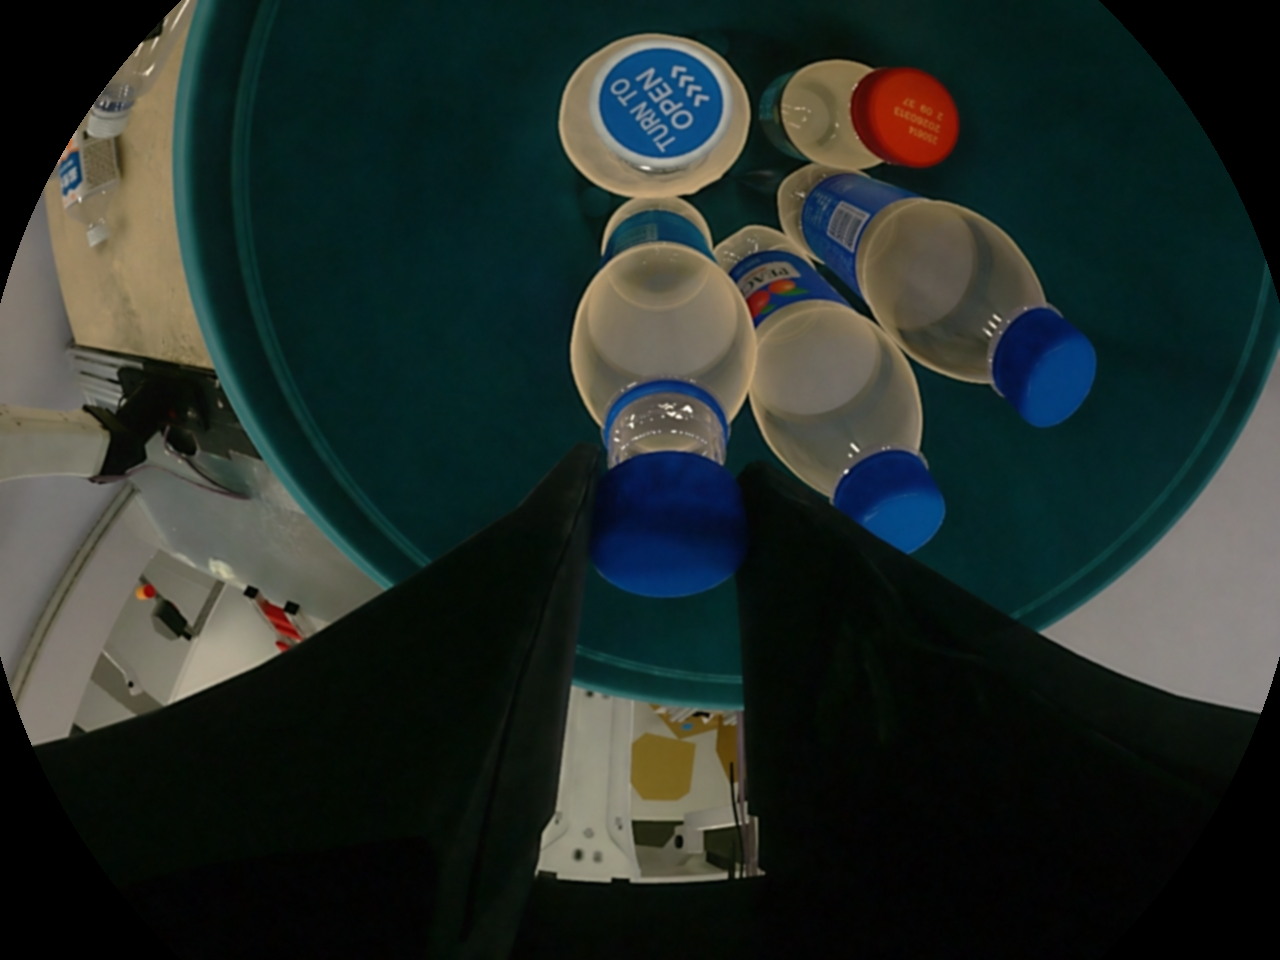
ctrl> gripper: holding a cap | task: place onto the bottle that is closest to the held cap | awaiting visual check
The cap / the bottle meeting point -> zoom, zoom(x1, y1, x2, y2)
zoom(580, 390, 810, 620)
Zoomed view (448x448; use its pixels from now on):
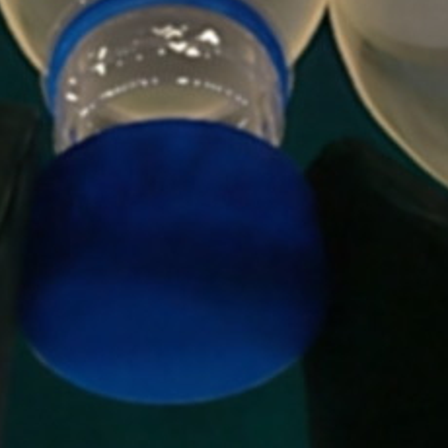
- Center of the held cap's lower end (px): x=168, y=228
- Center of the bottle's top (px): x=170, y=162
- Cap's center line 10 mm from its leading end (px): x=172, y=305
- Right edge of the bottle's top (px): x=278, y=158
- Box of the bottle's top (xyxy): [62, 75, 277, 235]
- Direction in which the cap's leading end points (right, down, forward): [0.00, -0.70, 0.72]
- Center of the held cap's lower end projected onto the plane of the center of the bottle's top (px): x=166, y=148
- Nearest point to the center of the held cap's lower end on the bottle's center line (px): x=172, y=242
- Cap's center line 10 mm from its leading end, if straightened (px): x=170, y=304

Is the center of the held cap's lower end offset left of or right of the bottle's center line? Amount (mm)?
0 mm

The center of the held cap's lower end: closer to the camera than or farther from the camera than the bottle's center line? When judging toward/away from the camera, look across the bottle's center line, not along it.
Closer

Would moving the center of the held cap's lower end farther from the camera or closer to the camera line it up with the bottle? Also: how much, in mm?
Farther, 2 mm

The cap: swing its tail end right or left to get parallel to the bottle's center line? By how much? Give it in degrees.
Left, 1°
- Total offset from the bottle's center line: 2 mm
